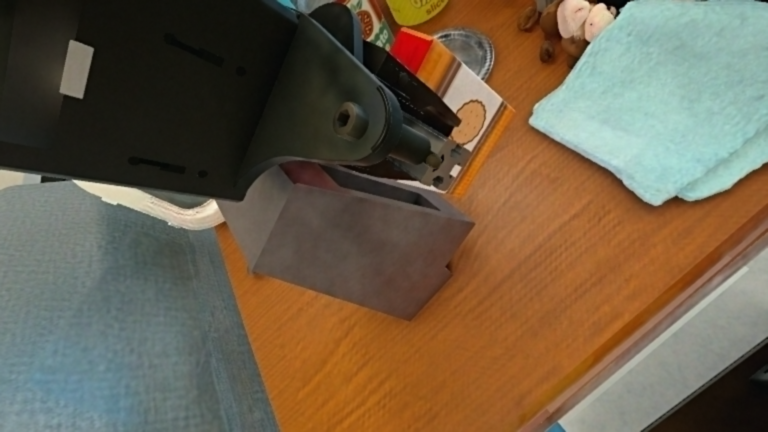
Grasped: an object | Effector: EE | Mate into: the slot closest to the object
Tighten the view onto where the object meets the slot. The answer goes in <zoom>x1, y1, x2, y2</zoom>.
<zoom>260, 40, 500, 280</zoom>
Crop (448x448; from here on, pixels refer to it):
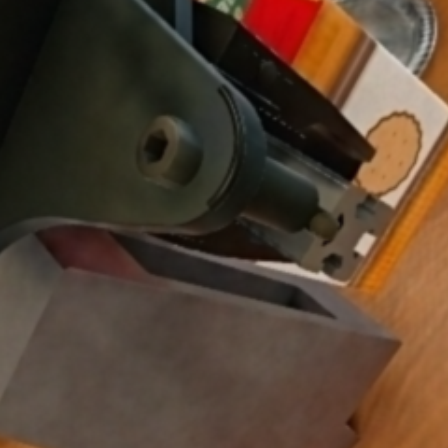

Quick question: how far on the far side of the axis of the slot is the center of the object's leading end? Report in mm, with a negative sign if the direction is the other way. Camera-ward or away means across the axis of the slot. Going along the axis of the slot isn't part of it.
-1.2

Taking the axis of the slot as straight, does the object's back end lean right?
No

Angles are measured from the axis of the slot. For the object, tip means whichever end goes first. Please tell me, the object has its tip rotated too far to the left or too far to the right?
Too far to the right.

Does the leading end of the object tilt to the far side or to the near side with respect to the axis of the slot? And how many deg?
1° to the far side
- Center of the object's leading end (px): (280, 259)
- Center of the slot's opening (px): (240, 281)
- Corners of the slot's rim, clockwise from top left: (105, 229), (298, 286), (339, 320), (148, 273)
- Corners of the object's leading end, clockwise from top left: (148, 210), (334, 265), (377, 295), (195, 251)
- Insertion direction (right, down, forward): [-0.50, 0.81, 0.30]
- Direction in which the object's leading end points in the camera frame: [-0.46, 0.83, 0.32]

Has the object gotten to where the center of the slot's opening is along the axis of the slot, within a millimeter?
No
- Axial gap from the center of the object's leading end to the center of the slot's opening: 10.0 mm
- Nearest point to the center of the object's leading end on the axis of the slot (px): (260, 246)
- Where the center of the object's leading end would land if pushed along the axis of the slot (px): (259, 294)
